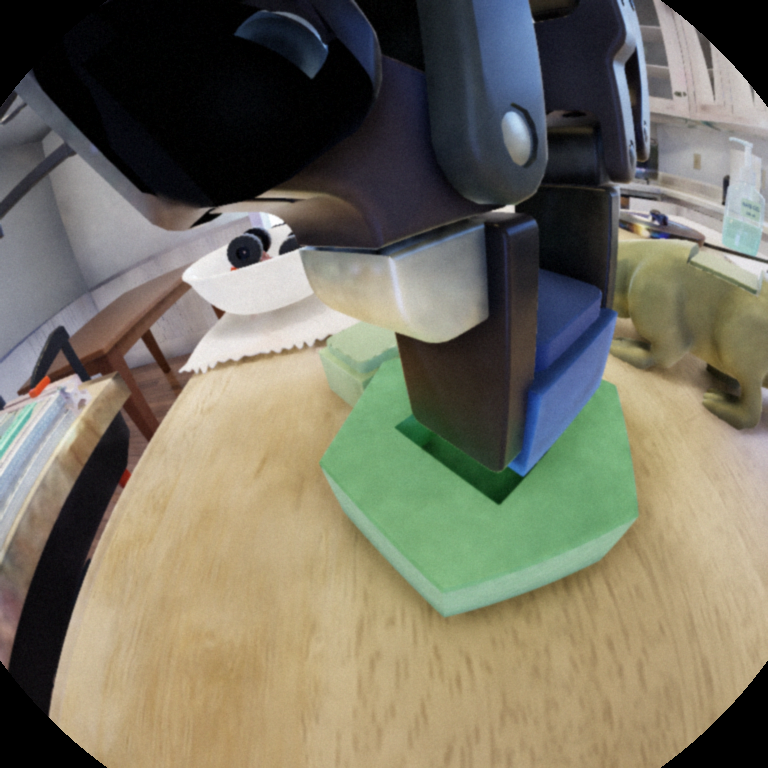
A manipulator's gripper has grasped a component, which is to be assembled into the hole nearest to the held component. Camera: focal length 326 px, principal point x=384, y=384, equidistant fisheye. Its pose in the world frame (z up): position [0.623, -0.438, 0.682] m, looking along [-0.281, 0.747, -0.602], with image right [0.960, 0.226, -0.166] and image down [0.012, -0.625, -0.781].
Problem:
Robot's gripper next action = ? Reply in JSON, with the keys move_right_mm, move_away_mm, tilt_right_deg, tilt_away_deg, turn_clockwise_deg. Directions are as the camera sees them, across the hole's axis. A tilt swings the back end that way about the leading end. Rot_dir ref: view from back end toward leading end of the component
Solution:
{"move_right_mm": -4.1, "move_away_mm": 0.6, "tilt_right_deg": 0, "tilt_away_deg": 2, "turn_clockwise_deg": -2}
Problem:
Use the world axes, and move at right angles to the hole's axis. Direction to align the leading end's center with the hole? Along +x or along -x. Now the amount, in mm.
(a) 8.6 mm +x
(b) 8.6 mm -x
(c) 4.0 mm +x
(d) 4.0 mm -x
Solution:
d
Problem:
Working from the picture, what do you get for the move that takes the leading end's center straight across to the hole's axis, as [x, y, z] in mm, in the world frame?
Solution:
[-4.0, 0.9, 0.0]
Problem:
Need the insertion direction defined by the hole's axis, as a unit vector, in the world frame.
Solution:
[0.00, 0.00, -1.00]
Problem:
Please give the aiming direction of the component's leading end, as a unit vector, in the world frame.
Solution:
[0.01, 0.03, -1.00]
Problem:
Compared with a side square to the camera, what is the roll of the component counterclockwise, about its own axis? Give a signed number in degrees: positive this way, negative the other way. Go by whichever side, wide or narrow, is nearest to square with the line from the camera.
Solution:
-33
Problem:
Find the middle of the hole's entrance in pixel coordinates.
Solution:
x=488, y=422
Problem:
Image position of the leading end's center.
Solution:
x=508, y=391
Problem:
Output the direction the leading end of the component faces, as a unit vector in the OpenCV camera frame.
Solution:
[0.18, 0.76, 0.62]
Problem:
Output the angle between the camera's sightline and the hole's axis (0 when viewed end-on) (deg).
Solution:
45°
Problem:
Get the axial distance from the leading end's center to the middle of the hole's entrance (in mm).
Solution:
10.7 mm
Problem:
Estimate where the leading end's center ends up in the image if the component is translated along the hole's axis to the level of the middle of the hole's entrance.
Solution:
x=504, y=425
